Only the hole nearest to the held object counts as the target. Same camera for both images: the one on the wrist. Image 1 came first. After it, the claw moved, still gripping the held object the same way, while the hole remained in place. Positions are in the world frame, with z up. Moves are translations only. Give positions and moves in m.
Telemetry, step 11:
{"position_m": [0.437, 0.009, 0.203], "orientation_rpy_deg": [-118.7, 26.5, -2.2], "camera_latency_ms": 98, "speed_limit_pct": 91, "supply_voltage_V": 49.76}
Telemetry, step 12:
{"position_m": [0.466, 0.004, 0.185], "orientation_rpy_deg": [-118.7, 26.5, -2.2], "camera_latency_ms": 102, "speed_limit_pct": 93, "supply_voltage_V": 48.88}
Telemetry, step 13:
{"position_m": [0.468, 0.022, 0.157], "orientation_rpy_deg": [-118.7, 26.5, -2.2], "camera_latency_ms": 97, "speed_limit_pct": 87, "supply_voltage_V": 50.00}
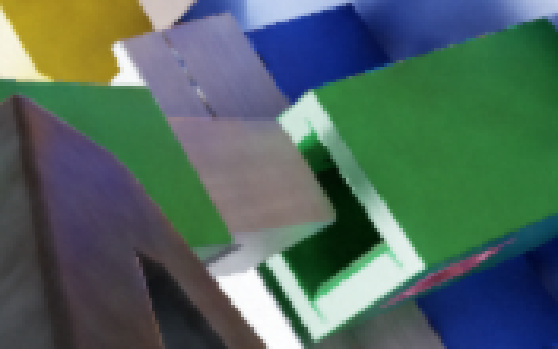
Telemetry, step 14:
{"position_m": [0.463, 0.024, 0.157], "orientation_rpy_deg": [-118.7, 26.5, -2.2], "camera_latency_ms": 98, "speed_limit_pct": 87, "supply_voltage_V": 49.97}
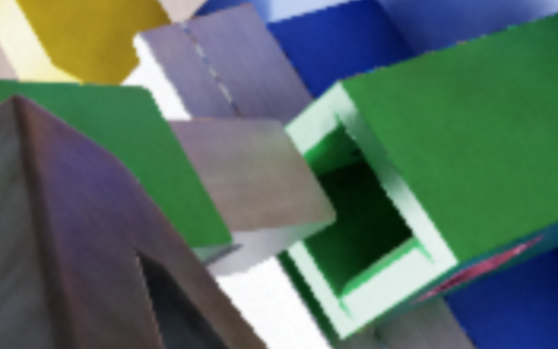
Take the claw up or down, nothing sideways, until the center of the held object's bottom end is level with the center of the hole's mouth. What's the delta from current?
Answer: [0.000, 0.000, -0.008]

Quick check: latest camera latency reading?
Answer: 98 ms

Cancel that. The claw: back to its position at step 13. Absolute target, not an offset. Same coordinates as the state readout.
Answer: [0.468, 0.022, 0.157]
